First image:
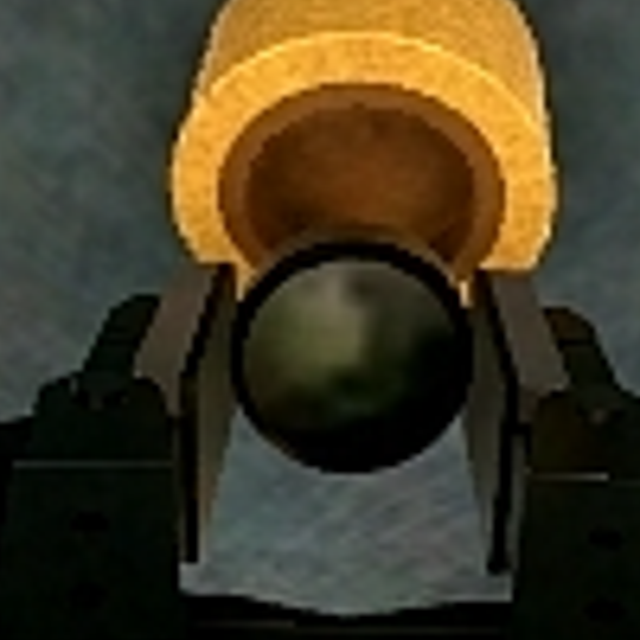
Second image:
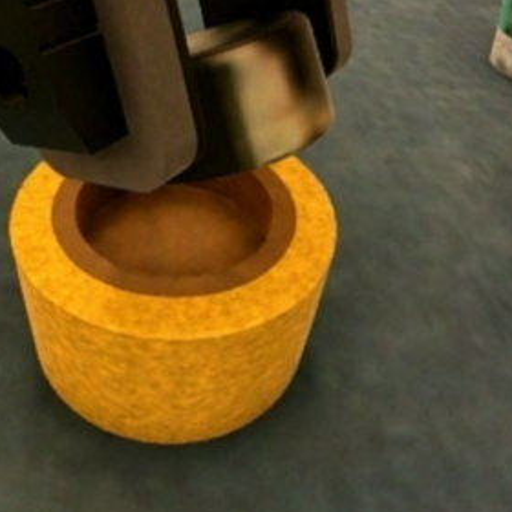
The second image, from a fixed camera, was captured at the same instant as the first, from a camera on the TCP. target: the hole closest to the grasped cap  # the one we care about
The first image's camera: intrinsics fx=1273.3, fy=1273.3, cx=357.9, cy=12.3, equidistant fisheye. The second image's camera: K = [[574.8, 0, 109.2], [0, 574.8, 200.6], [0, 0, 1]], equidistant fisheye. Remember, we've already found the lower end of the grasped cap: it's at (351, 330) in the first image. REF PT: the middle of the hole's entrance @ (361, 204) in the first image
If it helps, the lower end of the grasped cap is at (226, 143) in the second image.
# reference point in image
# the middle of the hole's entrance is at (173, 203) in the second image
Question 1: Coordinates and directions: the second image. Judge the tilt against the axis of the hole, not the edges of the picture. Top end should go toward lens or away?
toward
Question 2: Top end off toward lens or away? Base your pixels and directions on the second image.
away
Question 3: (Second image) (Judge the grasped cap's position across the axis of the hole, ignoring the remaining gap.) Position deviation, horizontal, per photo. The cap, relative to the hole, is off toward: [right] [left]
Right
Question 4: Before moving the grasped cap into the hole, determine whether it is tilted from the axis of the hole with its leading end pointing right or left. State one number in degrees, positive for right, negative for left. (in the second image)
21
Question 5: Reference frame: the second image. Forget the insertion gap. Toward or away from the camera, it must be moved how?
Away from the camera
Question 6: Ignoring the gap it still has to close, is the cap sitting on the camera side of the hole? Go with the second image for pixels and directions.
Yes
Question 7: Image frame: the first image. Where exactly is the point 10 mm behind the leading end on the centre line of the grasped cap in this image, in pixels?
(349, 351)
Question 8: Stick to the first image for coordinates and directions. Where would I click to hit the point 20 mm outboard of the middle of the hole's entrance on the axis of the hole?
(352, 299)
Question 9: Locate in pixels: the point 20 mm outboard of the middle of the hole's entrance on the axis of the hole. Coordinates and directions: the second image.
(175, 92)
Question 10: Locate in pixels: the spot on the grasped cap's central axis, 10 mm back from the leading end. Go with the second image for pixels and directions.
(203, 73)
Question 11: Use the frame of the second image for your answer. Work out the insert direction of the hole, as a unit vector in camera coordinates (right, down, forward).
[0.05, 0.77, 0.64]
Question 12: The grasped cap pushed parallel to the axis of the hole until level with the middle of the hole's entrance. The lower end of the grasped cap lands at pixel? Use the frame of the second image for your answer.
(218, 229)
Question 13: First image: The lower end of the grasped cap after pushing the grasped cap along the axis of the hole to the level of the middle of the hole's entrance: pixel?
(358, 256)
